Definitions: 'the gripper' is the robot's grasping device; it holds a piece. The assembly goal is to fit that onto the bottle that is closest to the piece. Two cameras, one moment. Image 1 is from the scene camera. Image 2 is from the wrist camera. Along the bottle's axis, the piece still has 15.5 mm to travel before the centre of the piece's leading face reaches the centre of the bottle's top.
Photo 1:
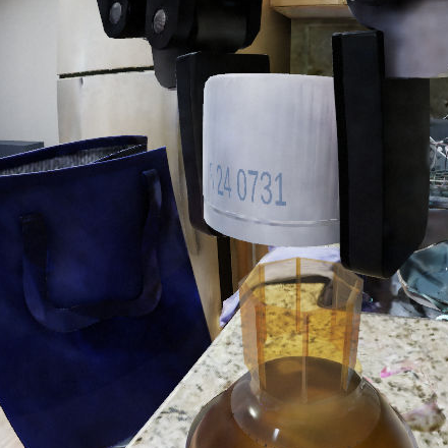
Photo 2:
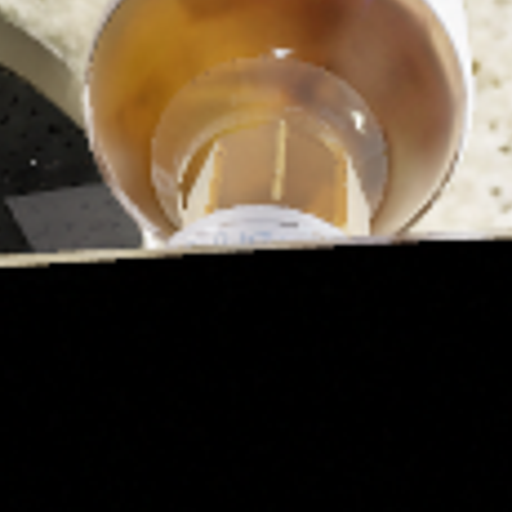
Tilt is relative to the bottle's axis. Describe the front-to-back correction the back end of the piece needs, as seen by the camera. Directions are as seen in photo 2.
Leaning toward the camera
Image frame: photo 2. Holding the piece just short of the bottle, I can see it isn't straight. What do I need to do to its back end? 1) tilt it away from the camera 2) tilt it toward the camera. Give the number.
2
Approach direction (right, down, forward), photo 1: [-0.02, 0.97, 0.22]
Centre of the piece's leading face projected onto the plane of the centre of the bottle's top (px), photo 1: (287, 290)
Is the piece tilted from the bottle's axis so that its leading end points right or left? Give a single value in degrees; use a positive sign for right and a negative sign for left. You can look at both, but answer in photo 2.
0.6
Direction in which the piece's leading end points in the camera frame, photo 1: [-0.05, 0.98, 0.20]
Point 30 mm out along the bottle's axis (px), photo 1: (304, 134)
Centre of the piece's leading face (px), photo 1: (287, 216)
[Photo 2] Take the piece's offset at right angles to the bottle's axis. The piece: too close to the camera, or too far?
Too close
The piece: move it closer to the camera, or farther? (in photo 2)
Farther
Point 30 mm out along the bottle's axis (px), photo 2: (258, 428)
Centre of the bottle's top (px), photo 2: (272, 283)
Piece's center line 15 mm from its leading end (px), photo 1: (291, 134)
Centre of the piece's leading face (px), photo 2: (264, 318)
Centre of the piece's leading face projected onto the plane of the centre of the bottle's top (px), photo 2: (271, 252)
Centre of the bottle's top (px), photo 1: (301, 281)
